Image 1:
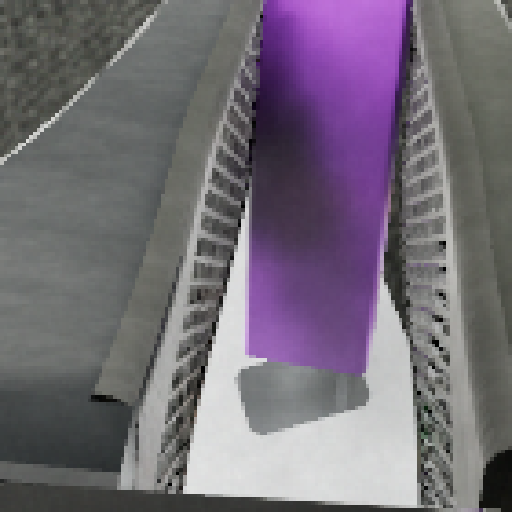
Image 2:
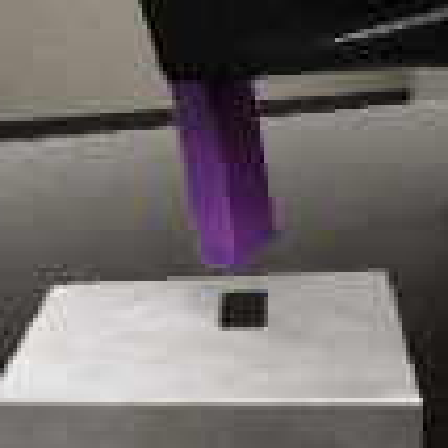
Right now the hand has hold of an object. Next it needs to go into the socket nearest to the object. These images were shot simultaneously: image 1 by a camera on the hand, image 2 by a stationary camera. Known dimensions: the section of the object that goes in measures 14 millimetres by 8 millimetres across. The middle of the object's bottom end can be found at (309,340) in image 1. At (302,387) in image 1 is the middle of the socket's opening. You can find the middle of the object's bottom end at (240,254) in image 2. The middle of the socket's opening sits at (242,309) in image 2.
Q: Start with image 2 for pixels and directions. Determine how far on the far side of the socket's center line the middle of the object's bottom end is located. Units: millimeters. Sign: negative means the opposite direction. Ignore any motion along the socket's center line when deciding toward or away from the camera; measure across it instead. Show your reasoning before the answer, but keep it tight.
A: Image 2: leading end at (240,254), socket at (242,309)
Image 1: leading end at (309,340), socket at (302,387)
Let g be the gap along the axis, d the offset away from image 2's camera, and s the offset to the right in image 2
s ≈ 0.3 mm
In image 2 it looks 9.6 mm out along the axis: 0.88 g + 0.47 d = 9.6
In image 1 it looks 0.3 mm across the axis (right is positive): 0.9 d + 0.44 s = 0.3
Solving: g = 10.8 mm, d = 0.2 mm
Answer: 0.2

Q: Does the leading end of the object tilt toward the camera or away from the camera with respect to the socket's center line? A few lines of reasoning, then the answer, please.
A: If it were straight, the object would be seen about 66° from end-on
It's seen about 68° from end-on
Its top leans 68 - 66 = 2° away from the camera, so its leading end points toward the camera
Answer: toward

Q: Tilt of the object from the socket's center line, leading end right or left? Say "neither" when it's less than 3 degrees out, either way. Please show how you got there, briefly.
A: Leading end at (240,254)
20 mm back along its center line: (221,145)
If it were straight, that would be at (231,144)
The difference has a component of 9.5 px left
At about 6.15 px/mm, that's 9.5 / 6.15 = 1.5 mm
Its top leans asin(1.5 / 20) = 4° that way, so its leading end points right
Answer: right

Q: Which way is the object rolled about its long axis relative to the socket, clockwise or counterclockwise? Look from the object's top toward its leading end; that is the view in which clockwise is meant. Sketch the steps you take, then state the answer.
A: Across its leading end, its midline runs from (220,253) to (260,256)
Matched to the socket, that would run from (217,257) to (263,251)
So it's rolled about 27° clockwise
Answer: clockwise

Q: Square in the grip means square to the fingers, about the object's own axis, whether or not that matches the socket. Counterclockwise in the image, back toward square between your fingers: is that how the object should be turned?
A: Yes

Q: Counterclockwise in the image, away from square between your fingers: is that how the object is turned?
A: No
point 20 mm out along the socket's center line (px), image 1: (310,293)
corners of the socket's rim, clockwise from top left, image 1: (232,370), (350,338), (374,403), (252,438)
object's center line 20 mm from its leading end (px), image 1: (318,224)
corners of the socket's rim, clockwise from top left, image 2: (221,291), (267,290), (266,328), (215,329)
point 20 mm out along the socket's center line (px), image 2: (234,206)
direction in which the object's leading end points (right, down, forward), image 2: [0.23, 0.90, 0.36]
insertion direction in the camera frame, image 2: [0.16, 0.90, 0.41]
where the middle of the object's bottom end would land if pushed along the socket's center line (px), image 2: (244,308)
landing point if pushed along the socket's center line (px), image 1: (305,388)
